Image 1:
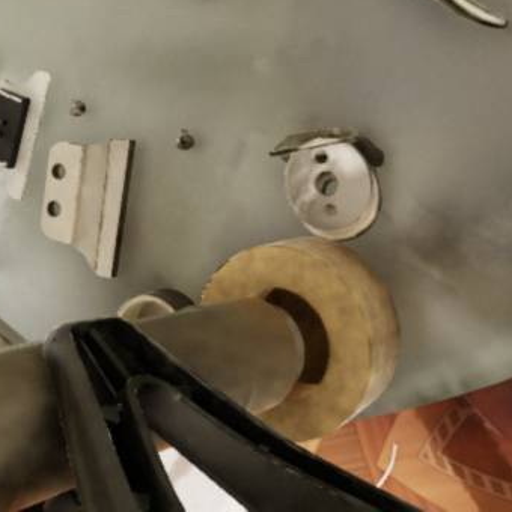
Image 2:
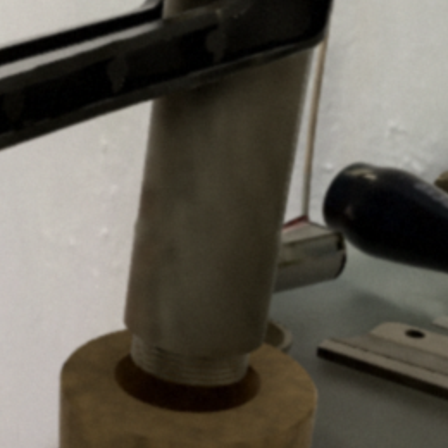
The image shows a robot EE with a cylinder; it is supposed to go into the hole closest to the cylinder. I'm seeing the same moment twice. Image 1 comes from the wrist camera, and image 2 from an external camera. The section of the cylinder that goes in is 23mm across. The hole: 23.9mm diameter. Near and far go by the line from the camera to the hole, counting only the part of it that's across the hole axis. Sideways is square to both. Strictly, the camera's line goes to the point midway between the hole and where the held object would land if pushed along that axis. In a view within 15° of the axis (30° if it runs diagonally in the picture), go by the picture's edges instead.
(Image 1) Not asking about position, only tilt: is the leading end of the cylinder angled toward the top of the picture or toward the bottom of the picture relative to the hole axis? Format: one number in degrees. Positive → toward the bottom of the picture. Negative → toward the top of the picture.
+4
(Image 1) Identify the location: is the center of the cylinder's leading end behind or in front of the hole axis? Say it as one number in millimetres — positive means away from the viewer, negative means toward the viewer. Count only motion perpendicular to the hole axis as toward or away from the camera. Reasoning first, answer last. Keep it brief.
Image 1: leading end at (266, 347), hole at (277, 343)
Image 2: leading end at (187, 363), hole at (187, 375)
Let g be the gap along the axis, d the offset away from image 1's camera, and s the offset downward in image 1
s ≈ -0.2 mm
In image 1 it looks 2.3 mm out along the axis: 0.5 g + 0.87 d = 2.3
In image 2 it looks 2.0 mm out along the axis: 0.89 g + 0.45 d - 0.04 s = 2.0
Solving: g = 1.3 mm, d = 1.9 mm
Answer: +1.9
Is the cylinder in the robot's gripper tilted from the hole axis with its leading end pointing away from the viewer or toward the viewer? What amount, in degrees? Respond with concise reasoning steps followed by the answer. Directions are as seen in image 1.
If it were straight, the cylinder would be seen about 31° from end-on
It's seen about 35° from end-on
Its back end leans 35 - 31 = 4° away from the viewer, so its leading end points toward the viewer
Answer: Toward, 4°
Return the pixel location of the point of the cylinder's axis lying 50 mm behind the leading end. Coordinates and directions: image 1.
(96, 399)
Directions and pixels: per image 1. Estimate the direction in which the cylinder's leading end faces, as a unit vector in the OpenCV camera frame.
[0.59, 0.02, 0.81]
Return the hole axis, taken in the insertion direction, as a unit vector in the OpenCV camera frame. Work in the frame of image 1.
[0.51, -0.01, 0.86]
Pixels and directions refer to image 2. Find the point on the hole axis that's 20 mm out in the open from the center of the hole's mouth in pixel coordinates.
(195, 260)
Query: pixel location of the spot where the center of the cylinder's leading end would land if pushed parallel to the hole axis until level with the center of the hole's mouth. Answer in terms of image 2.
(187, 370)
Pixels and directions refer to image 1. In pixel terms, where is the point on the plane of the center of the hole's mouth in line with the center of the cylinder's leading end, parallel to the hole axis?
(269, 346)
